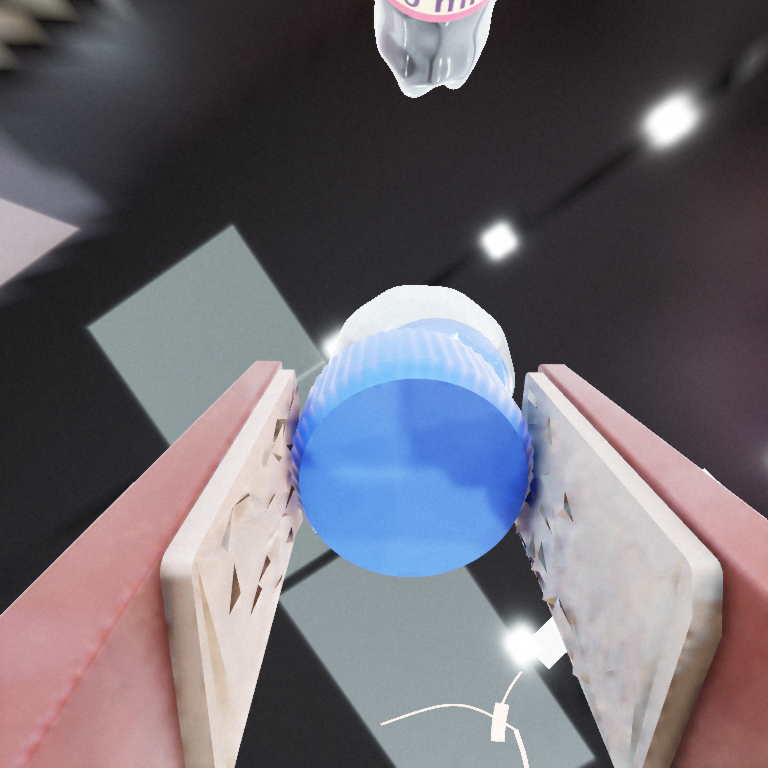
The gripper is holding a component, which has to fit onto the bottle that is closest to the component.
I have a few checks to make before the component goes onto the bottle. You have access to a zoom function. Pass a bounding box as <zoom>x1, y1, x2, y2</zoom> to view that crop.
<zoom>150, 220, 550, 620</zoom>
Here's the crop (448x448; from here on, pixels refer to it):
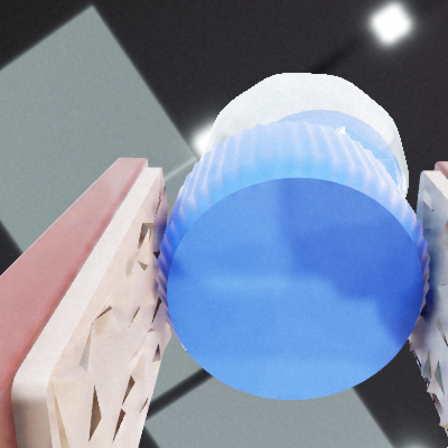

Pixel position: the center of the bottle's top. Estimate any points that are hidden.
(327, 202)

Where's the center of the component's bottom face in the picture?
(287, 232)

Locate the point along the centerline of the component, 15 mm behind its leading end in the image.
(294, 292)

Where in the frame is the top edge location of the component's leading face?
(289, 120)

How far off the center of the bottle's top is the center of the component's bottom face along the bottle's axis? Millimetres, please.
Unclear from nearly end-on: about 8 to 19 mm. A look from the side would settle it.

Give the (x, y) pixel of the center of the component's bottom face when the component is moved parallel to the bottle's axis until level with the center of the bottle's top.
(285, 216)

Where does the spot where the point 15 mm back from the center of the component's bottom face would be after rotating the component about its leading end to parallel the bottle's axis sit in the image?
(290, 253)

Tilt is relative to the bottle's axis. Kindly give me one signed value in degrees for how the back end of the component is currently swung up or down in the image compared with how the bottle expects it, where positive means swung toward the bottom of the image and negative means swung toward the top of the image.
+17°

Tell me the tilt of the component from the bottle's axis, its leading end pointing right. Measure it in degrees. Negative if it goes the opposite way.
-2

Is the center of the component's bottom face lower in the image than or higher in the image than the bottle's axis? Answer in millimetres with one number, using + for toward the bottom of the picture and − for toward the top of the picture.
2

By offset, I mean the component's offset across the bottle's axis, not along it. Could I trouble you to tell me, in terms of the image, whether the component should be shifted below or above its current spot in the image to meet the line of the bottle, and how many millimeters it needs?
Above, 2 mm
